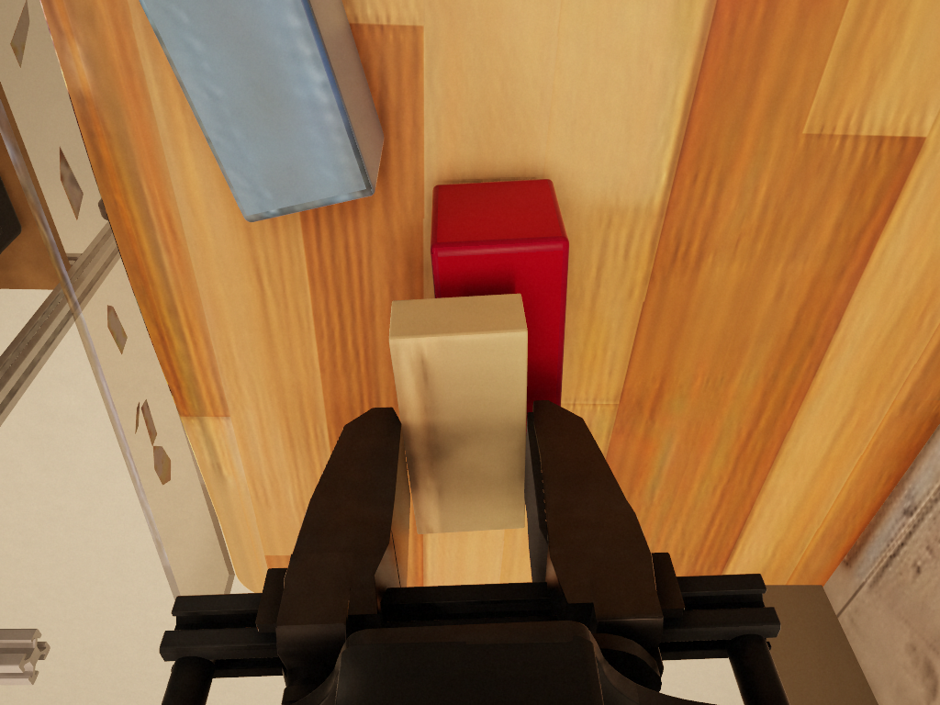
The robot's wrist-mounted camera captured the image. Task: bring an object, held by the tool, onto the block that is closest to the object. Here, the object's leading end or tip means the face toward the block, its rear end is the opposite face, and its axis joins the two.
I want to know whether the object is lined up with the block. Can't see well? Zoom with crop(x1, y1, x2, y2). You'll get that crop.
crop(200, 140, 640, 580)
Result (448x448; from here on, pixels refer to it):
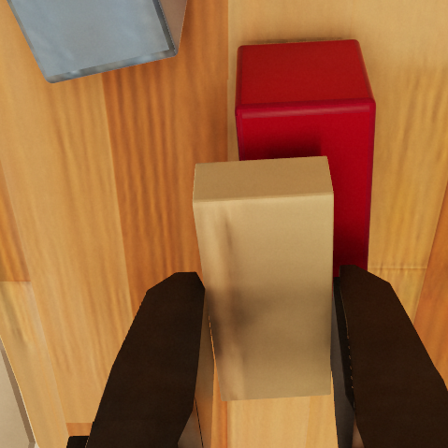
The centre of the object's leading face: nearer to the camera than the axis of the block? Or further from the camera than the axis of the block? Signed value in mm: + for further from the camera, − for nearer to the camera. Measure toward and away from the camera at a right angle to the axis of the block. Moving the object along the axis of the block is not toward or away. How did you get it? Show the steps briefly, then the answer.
Leading end at (268, 269), block at (307, 222)
Gap along the axis ≈ 10.6 mm
Pushed straight on, it lands at (267, 238)
Its miss has a component of 13.1 px further from the camera
Scale that way ≈ 3.33 px/mm
Offset = 13.1 / 3.33 = 3.9 mm
So: 3.9
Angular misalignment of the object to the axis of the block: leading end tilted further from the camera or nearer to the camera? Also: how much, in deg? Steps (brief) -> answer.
Leading end at (268, 269)
10 mm back along its center line: (270, 303)
If it were straight, that would be at (269, 302)
The difference has a component of 0.3 px further from the camera
At about 3.36 px/mm, that's 0.3 / 3.36 = 0.1 mm
Its rear end leans asin(0.1 / 10) = 1° that way, so its leading end points nearer to the camera
So: Nearer, 1°
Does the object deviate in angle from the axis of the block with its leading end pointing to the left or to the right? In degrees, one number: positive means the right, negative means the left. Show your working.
Leading end at (268, 269)
10 mm back along its center line: (270, 303)
If it were straight, that would be at (269, 302)
The difference has a component of 0.8 px to the right
At about 4.8 px/mm, that's 0.8 / 4.8 = 0.2 mm
Its rear end leans asin(0.2 / 10) = 1° that way, so its leading end points to the left
So: -1
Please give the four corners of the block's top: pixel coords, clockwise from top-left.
(232, 110), (378, 102), (367, 311), (252, 316)
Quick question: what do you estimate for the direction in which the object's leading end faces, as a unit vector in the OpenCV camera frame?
[-0.04, -0.63, 0.77]
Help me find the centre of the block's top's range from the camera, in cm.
15.9 cm
